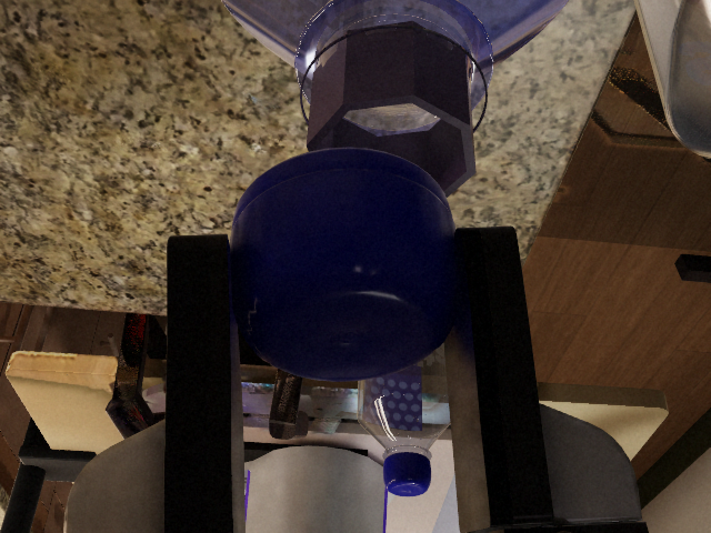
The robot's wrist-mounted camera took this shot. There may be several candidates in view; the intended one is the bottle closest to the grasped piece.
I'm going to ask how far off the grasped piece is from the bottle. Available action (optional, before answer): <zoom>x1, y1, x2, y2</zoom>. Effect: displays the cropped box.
<zoom>160, 40, 560, 440</zoom>
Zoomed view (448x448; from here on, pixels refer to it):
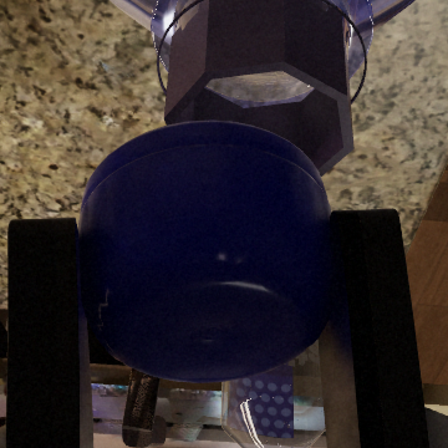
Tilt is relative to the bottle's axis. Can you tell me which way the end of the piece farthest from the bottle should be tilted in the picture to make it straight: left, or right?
Left
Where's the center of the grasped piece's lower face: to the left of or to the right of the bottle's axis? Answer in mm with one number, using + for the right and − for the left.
-7.3
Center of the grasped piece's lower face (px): (203, 198)
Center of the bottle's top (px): (260, 134)
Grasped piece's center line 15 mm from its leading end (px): (210, 295)
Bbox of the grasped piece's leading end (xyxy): [83, 114, 322, 266]
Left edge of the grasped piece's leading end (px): (83, 203)
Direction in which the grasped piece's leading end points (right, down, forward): [-0.06, -0.81, 0.58]
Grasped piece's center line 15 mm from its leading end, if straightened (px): (197, 294)
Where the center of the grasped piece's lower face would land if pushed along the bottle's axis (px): (207, 132)
